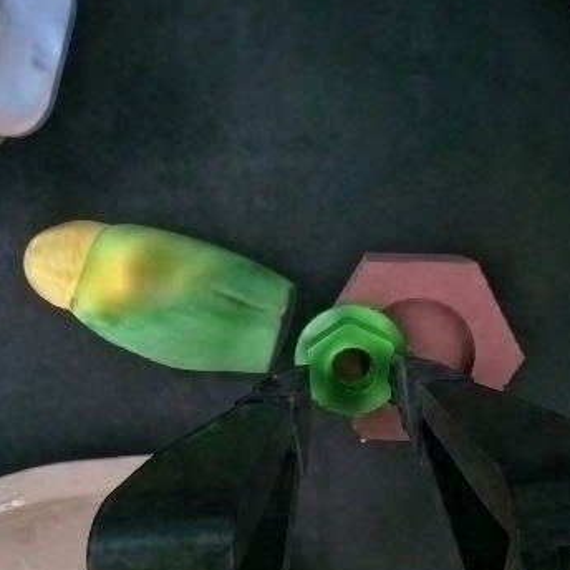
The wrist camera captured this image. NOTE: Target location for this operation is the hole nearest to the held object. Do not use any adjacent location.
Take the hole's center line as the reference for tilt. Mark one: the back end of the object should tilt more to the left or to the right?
left

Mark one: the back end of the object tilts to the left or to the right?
right

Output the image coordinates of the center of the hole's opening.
[416, 355]

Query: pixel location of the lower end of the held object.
[351, 359]

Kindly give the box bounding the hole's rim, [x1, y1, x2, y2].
[358, 297, 475, 409]

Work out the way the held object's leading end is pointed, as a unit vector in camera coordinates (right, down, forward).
[-0.01, -0.17, 0.98]

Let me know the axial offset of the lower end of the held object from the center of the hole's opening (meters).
0.001 m

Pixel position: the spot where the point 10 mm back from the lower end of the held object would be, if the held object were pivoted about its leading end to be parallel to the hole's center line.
[349, 369]

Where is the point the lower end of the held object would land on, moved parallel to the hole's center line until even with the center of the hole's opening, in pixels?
[351, 358]

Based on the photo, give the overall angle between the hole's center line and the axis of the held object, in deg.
4°
